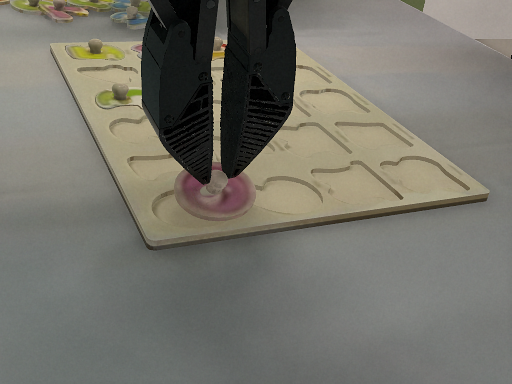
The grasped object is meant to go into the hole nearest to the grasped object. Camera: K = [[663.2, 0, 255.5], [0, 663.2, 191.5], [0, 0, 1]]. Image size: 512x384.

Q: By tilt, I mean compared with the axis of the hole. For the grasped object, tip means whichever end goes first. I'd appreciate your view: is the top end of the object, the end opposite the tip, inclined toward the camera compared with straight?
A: Yes
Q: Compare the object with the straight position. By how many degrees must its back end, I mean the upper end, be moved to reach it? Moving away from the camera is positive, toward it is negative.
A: +17°
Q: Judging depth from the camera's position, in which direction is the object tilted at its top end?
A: Toward the camera's position
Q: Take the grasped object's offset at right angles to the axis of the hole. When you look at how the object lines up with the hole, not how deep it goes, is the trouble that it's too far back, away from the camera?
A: Yes
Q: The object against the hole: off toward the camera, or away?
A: away
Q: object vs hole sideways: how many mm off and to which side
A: 10.6 mm, right
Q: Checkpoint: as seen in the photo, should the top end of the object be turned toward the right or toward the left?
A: left
